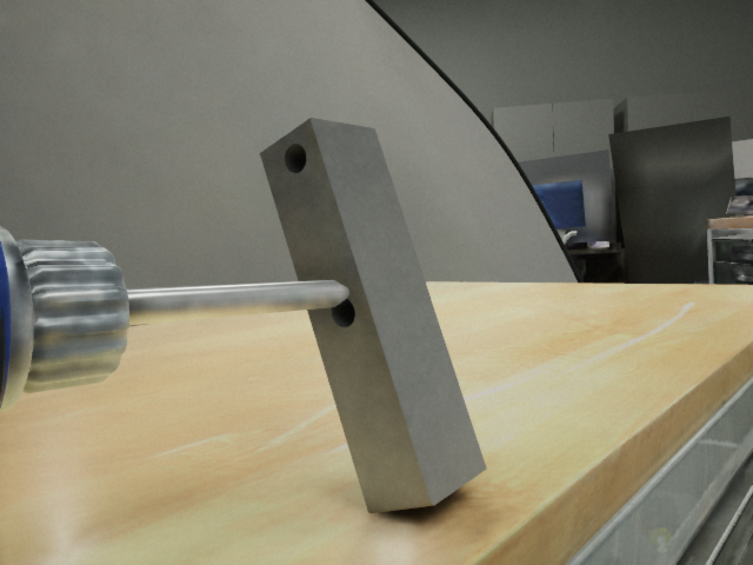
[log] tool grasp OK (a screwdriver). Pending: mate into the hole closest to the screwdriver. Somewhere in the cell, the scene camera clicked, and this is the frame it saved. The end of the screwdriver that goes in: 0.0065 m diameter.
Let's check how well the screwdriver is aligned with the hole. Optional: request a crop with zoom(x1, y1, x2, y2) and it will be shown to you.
zoom(240, 230, 400, 390)
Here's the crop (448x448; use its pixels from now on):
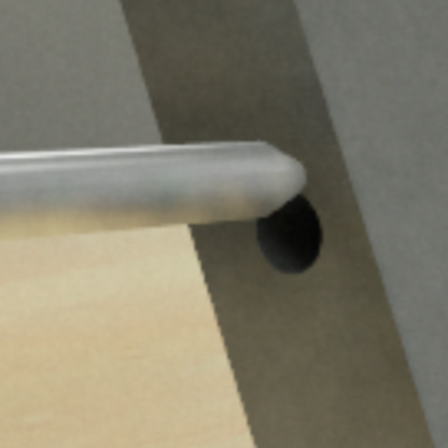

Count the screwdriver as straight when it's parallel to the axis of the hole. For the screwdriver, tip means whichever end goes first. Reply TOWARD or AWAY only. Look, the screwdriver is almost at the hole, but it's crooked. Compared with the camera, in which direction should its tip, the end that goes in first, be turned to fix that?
AWAY

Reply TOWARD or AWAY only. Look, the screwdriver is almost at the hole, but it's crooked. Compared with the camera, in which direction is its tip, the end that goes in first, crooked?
TOWARD

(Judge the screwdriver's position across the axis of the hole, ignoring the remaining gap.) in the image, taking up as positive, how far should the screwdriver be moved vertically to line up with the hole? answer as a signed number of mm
-4.6 mm

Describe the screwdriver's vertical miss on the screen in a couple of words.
Too far up

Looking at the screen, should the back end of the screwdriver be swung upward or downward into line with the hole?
downward

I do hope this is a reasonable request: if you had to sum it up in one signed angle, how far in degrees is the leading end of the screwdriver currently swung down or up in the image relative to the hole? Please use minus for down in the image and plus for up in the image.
-4°

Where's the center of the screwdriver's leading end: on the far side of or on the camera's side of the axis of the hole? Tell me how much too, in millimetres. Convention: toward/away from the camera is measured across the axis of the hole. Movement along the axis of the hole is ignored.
4.5 mm to the camera's side
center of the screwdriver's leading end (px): [293, 177]
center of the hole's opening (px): [288, 232]
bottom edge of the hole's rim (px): [296, 274]
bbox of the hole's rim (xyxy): [256, 190, 321, 274]
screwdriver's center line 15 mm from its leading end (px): [154, 185]
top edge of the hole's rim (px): [281, 189]
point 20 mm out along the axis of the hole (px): [123, 264]
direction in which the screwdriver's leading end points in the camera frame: [0.68, -0.03, 0.73]
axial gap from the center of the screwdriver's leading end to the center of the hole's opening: 3.3 mm
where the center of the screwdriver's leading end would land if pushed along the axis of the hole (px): [317, 173]
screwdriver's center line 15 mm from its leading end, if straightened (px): [168, 197]
